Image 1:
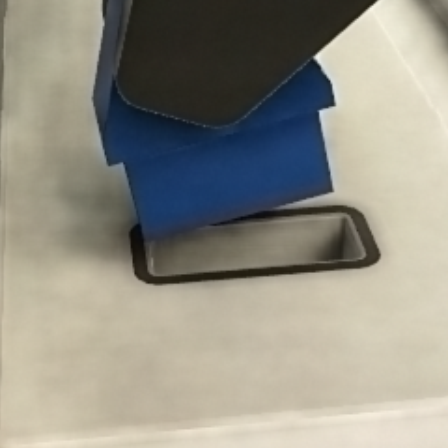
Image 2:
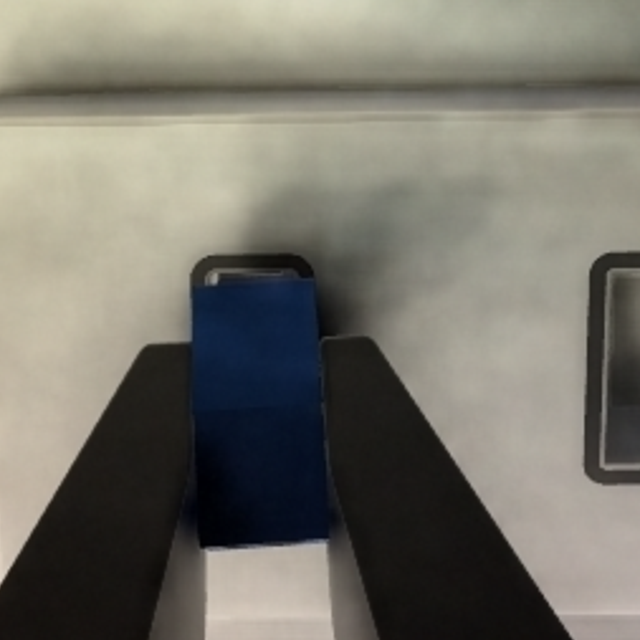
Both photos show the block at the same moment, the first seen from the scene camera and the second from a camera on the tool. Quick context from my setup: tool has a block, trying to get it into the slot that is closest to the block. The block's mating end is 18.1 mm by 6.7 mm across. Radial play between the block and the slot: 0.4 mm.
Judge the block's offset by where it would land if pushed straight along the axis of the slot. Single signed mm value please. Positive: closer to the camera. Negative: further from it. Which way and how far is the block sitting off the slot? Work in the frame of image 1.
-0.6

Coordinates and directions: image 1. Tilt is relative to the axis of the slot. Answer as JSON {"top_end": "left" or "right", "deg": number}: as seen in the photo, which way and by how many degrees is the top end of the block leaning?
{"top_end": "left", "deg": 11}

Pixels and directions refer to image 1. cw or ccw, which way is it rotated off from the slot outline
ccw

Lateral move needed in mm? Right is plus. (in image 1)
1.8 mm

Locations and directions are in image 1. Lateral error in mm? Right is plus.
-1.8 mm
